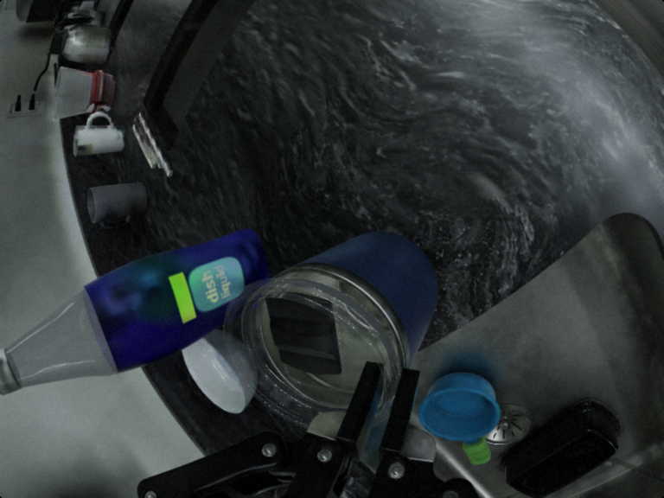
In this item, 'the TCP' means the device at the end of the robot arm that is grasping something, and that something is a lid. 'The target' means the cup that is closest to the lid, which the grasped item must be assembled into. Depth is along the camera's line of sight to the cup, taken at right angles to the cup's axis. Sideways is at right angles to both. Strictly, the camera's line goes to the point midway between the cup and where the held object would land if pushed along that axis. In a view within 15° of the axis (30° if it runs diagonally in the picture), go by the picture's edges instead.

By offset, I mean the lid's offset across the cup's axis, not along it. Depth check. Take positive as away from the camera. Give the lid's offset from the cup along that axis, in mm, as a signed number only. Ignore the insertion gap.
-3.9
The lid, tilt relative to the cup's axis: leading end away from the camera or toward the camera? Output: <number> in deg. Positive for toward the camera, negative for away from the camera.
0
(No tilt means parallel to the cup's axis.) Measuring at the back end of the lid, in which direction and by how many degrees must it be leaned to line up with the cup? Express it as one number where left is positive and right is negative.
+8°
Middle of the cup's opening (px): (320,349)
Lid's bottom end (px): (315,351)
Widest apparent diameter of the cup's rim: 158 px
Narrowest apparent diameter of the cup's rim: 113 px
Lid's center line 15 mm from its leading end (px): (301,370)
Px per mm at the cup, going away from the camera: 1.3
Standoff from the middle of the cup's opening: 6.8 mm
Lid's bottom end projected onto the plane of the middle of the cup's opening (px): (322,344)
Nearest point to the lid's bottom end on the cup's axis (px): (313,356)
